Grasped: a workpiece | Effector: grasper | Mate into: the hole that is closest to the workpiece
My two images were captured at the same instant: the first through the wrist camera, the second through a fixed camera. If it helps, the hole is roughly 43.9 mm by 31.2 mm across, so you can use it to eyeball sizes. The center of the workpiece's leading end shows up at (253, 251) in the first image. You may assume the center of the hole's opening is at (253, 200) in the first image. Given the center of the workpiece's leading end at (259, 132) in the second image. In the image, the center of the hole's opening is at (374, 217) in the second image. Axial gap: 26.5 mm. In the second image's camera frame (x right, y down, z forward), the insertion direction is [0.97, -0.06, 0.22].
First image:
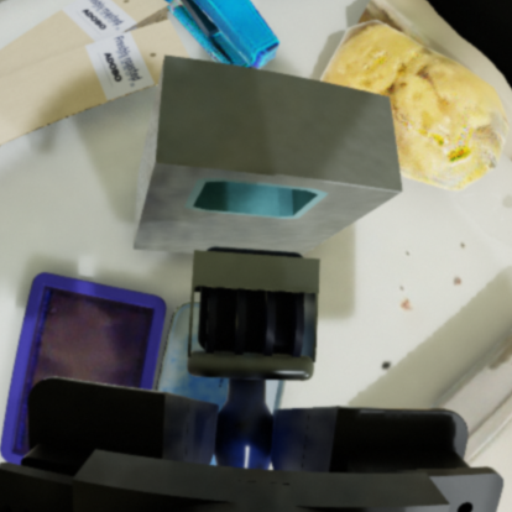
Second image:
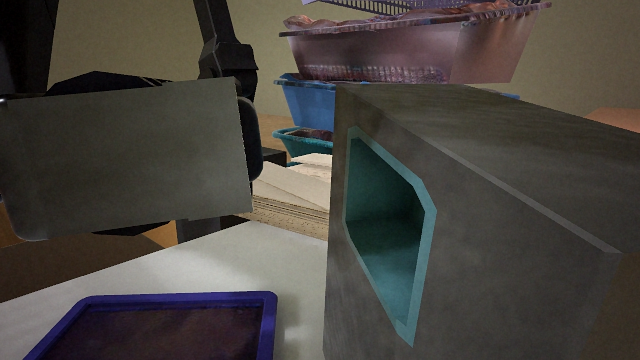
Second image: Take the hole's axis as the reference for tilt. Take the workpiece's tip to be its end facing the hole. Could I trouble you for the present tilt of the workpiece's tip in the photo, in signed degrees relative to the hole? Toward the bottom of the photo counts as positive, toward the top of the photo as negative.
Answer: -4°
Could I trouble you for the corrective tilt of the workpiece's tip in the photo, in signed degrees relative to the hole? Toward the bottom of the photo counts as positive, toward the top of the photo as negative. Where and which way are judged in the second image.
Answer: +4°
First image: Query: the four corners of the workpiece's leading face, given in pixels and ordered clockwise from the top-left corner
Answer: (206, 244), (305, 251), (295, 257), (205, 251)
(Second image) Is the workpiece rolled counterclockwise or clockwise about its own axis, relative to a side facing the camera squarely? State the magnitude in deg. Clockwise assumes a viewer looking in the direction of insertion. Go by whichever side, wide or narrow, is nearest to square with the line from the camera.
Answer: clockwise, 6°
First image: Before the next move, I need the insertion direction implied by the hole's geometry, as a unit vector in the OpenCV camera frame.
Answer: [-0.01, -0.97, 0.26]
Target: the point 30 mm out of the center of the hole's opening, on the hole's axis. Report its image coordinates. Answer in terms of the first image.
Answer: (254, 274)
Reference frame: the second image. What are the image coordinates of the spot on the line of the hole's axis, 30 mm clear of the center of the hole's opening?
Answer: (248, 228)
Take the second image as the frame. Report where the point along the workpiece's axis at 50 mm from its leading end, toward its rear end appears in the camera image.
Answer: (9, 160)
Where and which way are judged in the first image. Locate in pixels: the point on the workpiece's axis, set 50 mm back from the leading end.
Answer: (246, 400)
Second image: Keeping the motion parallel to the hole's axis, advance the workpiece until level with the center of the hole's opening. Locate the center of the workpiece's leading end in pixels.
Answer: (372, 129)
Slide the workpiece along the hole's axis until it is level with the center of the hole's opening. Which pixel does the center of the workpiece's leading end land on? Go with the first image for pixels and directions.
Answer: (253, 179)
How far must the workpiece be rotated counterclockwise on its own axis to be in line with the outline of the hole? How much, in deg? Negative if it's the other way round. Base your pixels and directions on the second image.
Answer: -10
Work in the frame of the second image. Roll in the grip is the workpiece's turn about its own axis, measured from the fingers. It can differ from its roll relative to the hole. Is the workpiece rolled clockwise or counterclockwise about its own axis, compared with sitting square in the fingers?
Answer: clockwise
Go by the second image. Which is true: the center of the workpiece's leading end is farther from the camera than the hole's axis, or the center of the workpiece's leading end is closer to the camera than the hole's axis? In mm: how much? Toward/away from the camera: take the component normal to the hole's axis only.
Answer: closer, 2.0 mm
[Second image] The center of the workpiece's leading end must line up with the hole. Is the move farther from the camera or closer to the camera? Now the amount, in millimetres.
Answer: farther, 2.0 mm
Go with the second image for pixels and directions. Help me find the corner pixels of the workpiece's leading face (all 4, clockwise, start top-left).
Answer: (254, 98), (255, 101), (266, 179), (261, 152)
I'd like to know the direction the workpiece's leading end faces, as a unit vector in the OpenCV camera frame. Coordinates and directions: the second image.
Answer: [0.98, -0.13, 0.15]
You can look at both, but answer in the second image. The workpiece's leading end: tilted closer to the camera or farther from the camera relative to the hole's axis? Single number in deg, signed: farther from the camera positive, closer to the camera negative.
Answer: -4
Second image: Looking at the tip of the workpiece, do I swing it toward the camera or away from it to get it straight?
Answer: Away
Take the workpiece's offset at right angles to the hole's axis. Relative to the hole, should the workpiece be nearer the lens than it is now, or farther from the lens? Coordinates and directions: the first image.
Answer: Farther
